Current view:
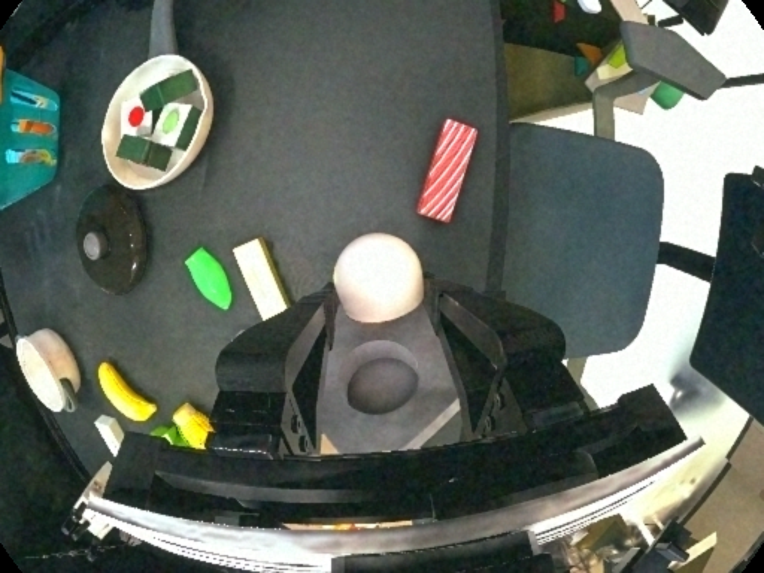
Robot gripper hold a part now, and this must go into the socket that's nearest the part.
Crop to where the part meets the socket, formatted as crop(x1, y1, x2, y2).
crop(200, 250, 500, 550)
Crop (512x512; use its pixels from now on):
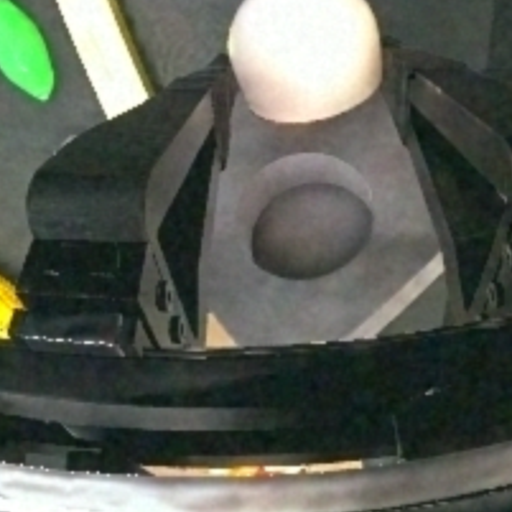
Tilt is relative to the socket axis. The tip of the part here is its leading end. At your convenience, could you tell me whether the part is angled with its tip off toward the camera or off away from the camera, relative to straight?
Toward
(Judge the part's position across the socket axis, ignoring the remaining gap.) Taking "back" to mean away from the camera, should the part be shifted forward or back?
forward
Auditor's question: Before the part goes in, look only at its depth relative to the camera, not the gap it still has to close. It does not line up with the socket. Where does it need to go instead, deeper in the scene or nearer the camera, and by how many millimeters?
Nearer the camera, 20.3 mm
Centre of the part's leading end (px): (314, 87)
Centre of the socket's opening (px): (303, 213)
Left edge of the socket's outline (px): (235, 232)
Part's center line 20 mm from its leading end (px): (298, 19)
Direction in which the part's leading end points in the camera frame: [0.21, 0.88, 0.43]
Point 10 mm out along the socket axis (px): (297, 197)
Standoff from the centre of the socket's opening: 28.5 mm
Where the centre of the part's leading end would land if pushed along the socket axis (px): (328, 144)
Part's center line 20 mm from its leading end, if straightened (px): (302, 35)
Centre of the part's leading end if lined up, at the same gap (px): (284, 163)
